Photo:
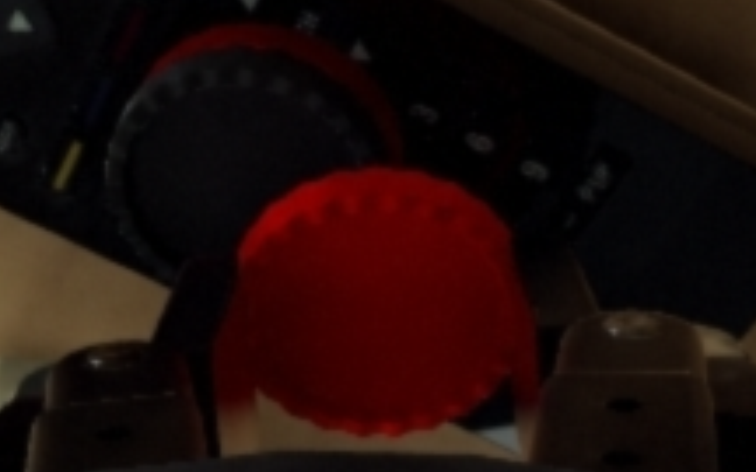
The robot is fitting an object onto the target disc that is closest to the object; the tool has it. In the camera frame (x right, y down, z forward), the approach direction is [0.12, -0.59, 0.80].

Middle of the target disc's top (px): (244, 197)
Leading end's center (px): (378, 290)
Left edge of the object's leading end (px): (233, 262)
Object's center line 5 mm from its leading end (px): (379, 316)
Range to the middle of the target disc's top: 18.9 cm
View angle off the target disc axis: 34 degrees
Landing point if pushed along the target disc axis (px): (386, 251)
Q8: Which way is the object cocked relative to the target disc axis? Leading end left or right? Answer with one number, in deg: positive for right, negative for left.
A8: -8
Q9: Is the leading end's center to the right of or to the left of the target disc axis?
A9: Right
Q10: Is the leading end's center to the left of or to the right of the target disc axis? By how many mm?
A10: 17.4 mm right
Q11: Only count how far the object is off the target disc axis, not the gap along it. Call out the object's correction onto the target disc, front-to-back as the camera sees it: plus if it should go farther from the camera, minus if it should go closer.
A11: -1.9 mm
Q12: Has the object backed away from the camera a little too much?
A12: Yes
